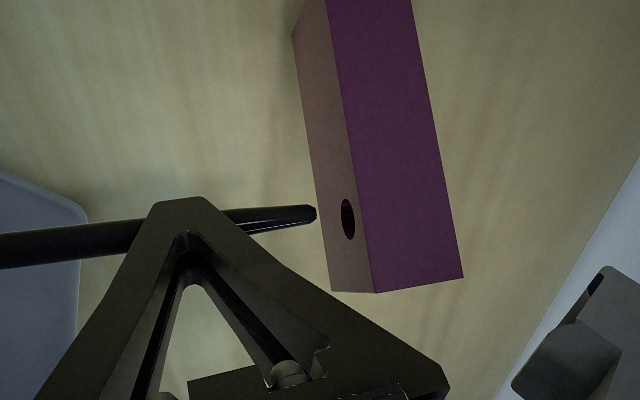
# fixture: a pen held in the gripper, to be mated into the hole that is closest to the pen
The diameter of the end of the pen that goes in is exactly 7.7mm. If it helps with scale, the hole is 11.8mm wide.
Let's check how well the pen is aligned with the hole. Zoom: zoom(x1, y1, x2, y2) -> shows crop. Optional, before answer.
zoom(230, 140, 380, 290)
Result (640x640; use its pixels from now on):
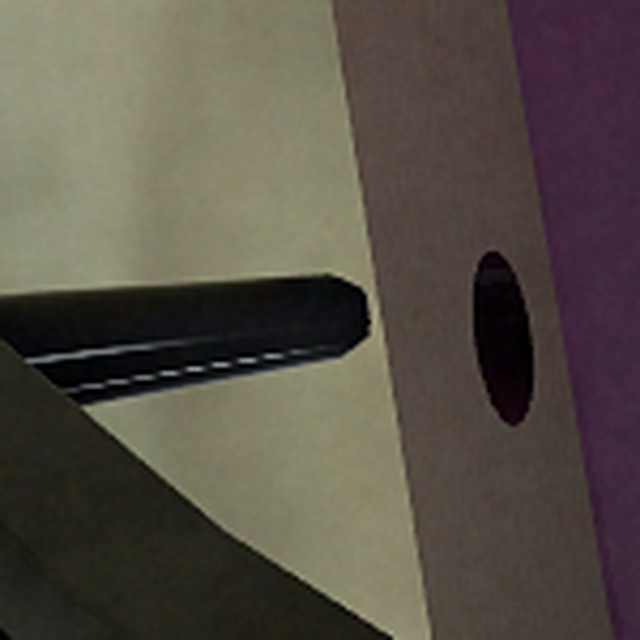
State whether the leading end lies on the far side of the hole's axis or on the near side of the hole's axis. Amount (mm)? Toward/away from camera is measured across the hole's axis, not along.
far side, 4.0 mm
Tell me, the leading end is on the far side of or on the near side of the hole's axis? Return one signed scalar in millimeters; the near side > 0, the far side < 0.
-4.0
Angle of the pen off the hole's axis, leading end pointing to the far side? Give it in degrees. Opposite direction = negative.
0
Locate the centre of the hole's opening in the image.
x=502, y=338
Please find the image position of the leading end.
x=363, y=312
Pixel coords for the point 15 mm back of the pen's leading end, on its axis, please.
x=144, y=339
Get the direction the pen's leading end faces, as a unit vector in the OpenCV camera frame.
[0.96, -0.11, 0.27]
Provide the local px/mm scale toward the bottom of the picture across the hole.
15.0
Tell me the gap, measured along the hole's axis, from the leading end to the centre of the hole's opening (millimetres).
8.2 mm
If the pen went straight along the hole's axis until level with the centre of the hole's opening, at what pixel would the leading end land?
x=477, y=298
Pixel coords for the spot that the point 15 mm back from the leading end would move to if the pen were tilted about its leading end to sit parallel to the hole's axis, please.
x=144, y=340
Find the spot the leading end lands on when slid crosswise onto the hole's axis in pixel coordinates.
x=384, y=354
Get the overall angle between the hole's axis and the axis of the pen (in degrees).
0°
